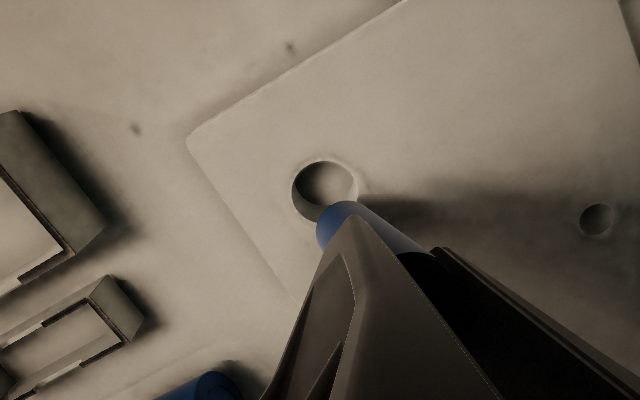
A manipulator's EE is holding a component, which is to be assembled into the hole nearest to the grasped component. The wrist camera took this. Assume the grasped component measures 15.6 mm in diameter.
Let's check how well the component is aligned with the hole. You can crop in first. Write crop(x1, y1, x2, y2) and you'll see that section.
crop(220, 120, 420, 320)
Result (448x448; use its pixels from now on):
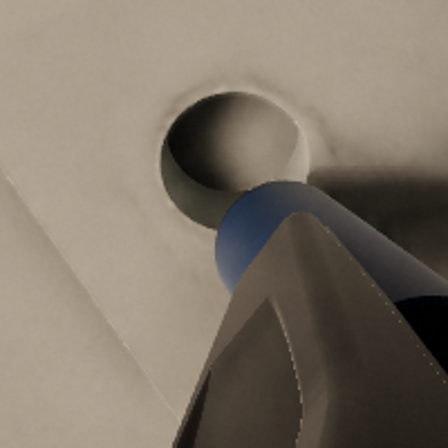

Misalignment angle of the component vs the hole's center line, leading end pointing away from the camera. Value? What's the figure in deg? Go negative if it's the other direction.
9.8

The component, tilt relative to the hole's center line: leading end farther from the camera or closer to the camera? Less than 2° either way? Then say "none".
farther

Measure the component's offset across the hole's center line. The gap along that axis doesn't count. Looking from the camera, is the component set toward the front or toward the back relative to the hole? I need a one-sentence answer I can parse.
It is set toward the back.

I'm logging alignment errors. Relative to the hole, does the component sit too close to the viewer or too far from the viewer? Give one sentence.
It sits too far from the viewer.

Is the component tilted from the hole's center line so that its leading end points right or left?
left

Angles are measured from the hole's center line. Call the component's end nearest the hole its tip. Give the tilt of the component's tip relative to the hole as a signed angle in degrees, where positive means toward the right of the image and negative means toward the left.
-8.8°

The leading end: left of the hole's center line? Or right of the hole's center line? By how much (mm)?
right, 4.3 mm

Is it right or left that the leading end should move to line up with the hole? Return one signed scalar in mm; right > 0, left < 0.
-4.3
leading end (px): (282, 247)
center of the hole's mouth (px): (234, 164)
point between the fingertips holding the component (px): (368, 277)
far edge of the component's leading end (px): (291, 313)
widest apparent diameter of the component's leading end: 138 px
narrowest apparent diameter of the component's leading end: 131 px
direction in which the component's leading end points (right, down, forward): [-0.14, -0.16, 0.98]
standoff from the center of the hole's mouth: 7.3 mm
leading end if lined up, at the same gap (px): (236, 185)
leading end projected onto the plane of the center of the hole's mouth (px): (278, 223)
